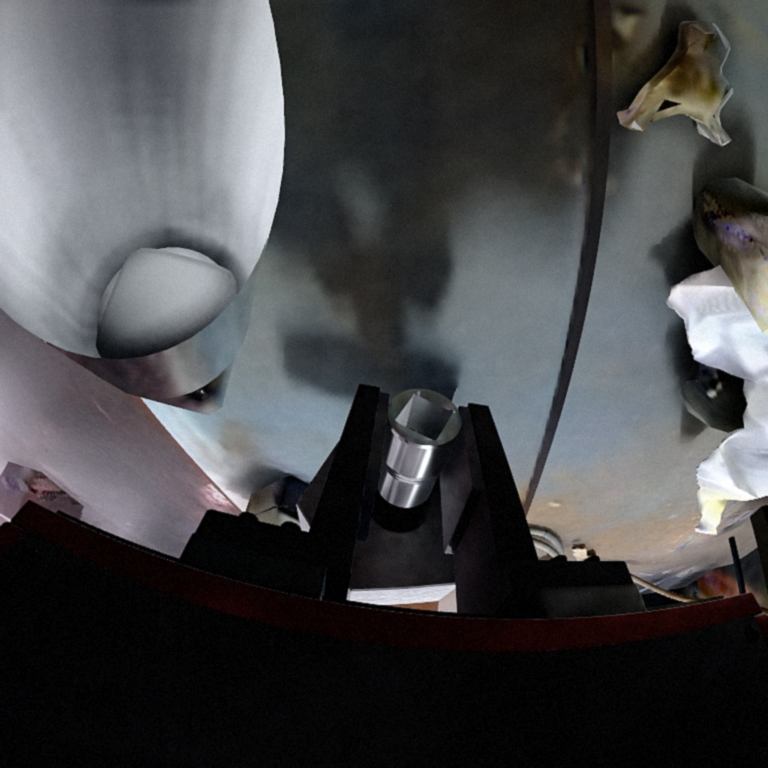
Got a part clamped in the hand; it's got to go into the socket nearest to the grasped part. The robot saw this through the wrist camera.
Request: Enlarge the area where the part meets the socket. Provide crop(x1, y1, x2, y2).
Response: crop(340, 390, 510, 560)
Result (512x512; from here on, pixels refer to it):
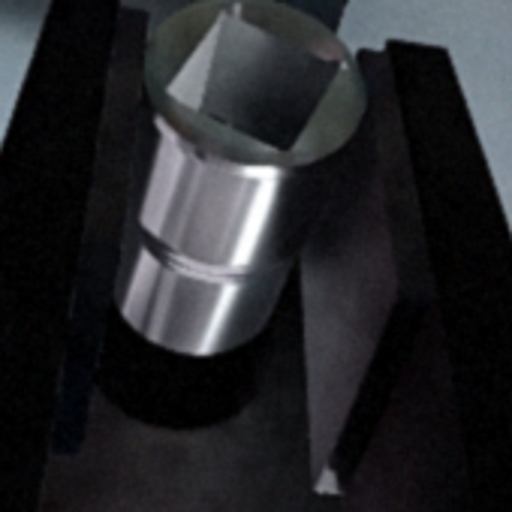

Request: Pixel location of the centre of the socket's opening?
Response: (177, 338)

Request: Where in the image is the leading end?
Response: (193, 283)

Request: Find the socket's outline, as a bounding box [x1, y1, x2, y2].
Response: [80, 253, 273, 429]

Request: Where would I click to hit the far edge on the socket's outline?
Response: (205, 259)

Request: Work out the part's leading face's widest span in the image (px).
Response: 167

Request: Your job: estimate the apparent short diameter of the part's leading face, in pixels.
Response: 139

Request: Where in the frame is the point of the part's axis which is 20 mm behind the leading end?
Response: (223, 185)

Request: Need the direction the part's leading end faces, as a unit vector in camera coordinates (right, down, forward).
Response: [-0.12, 0.71, 0.69]

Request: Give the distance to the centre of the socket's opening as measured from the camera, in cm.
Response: 14.7 cm

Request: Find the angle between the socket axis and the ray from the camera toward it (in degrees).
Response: 26

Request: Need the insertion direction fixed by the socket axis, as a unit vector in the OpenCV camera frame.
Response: [-0.11, 0.66, 0.75]

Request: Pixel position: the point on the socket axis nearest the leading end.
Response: (188, 309)

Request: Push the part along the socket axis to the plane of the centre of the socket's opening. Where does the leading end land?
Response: (182, 313)

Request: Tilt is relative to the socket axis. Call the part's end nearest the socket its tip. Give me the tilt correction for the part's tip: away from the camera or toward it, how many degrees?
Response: Away from the camera, 4°

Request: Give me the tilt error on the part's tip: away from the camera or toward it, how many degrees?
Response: Toward the camera, 4°

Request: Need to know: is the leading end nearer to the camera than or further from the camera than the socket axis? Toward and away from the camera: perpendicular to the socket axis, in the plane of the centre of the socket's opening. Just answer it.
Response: further

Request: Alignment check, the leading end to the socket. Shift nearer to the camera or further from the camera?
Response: nearer
